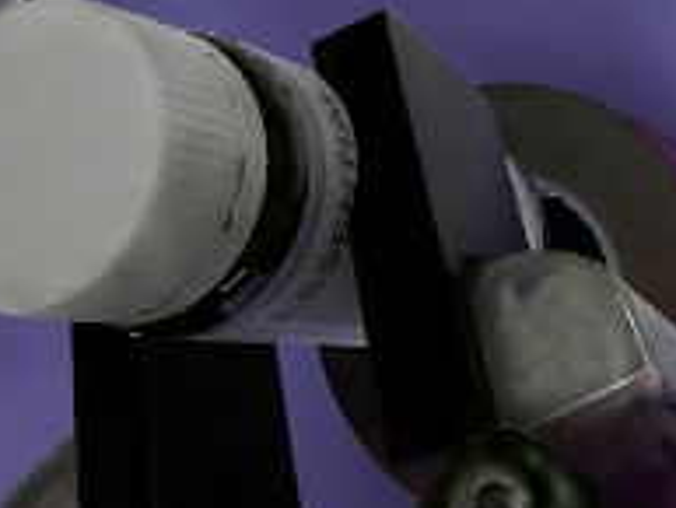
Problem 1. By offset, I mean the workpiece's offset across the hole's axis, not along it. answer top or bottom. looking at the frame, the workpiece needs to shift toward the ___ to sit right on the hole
bottom
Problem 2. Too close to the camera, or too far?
Too far.
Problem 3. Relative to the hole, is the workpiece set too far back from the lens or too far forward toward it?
Too far back from the lens, 2.7 mm.
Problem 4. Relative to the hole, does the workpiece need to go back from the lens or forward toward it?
Forward toward the lens, 2.7 mm.
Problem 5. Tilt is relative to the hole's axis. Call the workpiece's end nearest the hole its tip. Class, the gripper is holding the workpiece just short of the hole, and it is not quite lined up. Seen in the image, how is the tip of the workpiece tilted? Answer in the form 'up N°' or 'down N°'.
down 3°
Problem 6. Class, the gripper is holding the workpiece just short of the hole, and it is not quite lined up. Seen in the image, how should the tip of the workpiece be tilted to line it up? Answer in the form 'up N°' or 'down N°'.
up 3°
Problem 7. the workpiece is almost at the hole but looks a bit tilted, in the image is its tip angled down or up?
its tip is angled down.
